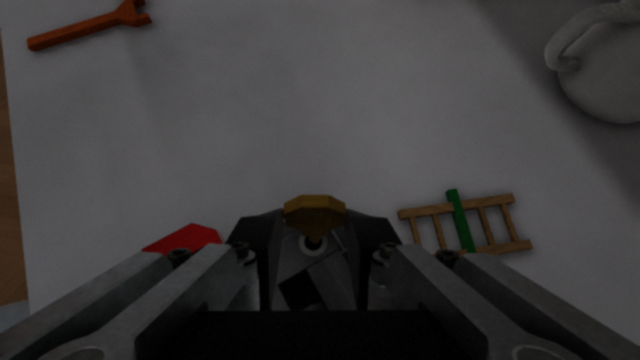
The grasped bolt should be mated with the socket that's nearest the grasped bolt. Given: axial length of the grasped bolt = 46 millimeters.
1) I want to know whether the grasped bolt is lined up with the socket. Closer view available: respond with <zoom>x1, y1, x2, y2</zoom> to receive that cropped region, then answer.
<zoom>280, 180, 380, 280</zoom>
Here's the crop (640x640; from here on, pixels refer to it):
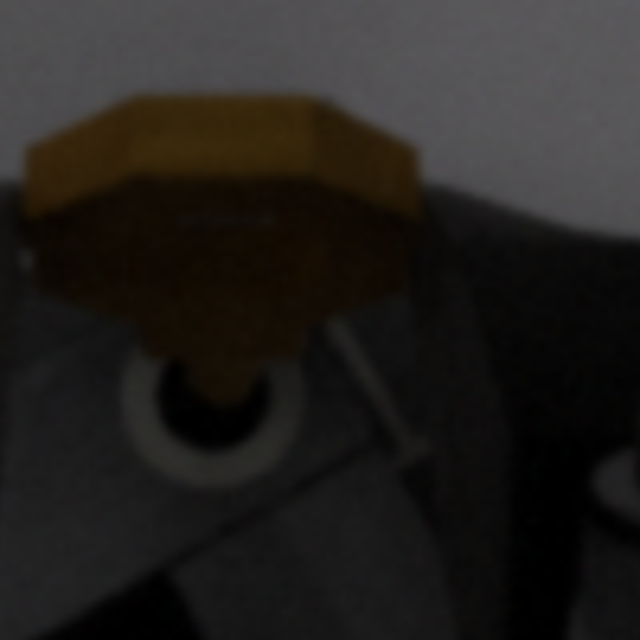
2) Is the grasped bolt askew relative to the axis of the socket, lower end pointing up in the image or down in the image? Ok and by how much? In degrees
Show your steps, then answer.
Lower end at x=222, y=386
30 mm back along its center line: x=222, y=235
If it were straight, that would be at x=214, y=306
The difference has a component of 72.0 px up in the image
At about 14.37 px/mm, that's 72.0 / 14.37 = 5.0 mm
Its top leans asin(5.0 / 30) = 10° that way, so its lower end points down in the image
Answer: 10° down
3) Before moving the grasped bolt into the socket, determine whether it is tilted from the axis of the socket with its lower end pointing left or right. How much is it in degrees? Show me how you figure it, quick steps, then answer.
Lower end at x=222, y=386
30 mm back along its center line: x=222, y=235
If it were straight, that would be at x=214, y=306
The difference has a component of 7.5 px right
At about 14.64 px/mm, that's 7.5 / 14.64 = 0.5 mm
Its top leans asin(0.5 / 30) = 1° that way, so its lower end points left
Answer: 1° left
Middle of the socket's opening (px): x=213, y=394
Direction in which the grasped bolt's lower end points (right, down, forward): [-0.01, 0.50, 0.86]
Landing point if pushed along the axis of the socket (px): x=223, y=389
